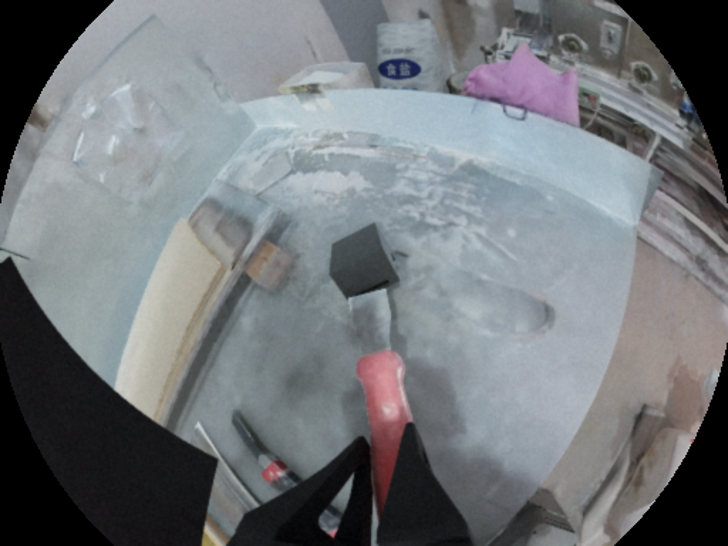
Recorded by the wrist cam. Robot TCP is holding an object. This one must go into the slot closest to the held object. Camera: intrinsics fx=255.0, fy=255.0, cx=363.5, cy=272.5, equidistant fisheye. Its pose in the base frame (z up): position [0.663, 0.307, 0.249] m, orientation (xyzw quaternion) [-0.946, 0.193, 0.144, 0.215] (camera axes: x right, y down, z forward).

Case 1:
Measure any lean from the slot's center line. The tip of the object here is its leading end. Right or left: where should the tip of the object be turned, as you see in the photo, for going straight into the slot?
right
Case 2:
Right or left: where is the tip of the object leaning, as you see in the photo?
left
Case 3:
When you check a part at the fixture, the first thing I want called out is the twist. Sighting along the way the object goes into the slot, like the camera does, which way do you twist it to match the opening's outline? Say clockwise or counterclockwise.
counterclockwise
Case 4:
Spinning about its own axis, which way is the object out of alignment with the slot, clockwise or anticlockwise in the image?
It's out clockwise.
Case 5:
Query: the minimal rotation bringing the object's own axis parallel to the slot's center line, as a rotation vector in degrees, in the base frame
[-10, 1, 1]
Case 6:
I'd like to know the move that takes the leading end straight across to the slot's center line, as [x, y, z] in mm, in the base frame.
[1.6, -3.9, -6.2]
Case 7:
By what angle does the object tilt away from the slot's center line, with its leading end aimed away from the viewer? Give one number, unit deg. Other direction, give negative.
-10
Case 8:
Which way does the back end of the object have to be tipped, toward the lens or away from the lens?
Toward the lens
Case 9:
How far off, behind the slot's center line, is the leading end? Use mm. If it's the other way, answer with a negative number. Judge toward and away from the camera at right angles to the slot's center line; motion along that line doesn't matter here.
-6.4
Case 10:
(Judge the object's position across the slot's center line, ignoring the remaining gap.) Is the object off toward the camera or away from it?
toward
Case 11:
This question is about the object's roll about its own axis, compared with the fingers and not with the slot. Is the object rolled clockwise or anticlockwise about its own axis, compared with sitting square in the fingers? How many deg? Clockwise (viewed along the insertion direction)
clockwise, 9°
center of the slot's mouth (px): (371, 289)
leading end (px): (366, 293)
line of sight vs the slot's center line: 35°
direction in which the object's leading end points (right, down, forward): [-0.12, -0.65, 0.75]
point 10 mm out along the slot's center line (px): (372, 296)
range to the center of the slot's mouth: 21.0 cm
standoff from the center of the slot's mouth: 14.1 mm
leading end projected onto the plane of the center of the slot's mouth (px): (365, 283)
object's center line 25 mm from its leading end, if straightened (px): (369, 314)
